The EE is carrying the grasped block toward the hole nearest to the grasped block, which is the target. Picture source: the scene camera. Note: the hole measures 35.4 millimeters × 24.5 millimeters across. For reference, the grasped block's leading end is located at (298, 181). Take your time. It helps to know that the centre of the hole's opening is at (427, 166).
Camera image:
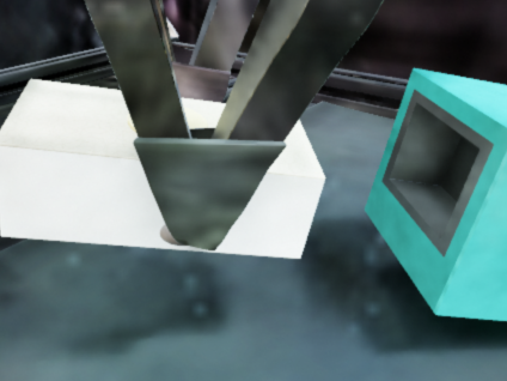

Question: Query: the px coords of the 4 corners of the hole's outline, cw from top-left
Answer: (416, 102), (480, 148), (440, 239), (389, 178)
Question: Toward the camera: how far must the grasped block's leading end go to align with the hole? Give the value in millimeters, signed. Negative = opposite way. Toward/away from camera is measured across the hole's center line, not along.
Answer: 1.5
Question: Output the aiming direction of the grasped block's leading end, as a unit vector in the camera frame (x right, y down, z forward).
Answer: [0.98, 0.09, 0.18]
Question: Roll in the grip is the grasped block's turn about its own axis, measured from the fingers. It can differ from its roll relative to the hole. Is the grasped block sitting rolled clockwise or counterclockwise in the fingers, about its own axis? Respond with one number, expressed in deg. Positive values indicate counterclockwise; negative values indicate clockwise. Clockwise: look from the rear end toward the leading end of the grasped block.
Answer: -5
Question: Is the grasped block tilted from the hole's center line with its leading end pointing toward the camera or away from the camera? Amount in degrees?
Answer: toward, 1°
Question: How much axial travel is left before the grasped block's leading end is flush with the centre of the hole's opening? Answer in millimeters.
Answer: 34.6 mm
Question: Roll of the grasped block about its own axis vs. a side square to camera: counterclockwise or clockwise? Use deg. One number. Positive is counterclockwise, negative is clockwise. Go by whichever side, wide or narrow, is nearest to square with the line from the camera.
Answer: -30
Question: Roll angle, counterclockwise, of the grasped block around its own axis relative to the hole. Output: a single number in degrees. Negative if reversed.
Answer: -6
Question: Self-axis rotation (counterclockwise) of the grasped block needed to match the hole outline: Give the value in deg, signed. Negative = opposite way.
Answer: 6
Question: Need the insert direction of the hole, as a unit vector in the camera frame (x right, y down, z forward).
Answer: [0.97, 0.12, 0.20]
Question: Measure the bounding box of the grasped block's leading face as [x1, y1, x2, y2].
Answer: [277, 111, 326, 259]
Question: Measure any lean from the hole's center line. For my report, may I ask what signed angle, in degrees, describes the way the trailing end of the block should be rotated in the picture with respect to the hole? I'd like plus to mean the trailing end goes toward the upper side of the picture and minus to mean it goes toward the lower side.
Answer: +2°
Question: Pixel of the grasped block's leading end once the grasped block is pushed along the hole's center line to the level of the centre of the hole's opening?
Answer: (419, 197)
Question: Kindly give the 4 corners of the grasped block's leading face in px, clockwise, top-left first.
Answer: (296, 111), (326, 177), (300, 259), (277, 184)
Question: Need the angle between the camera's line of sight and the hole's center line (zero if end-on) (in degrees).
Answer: 60°
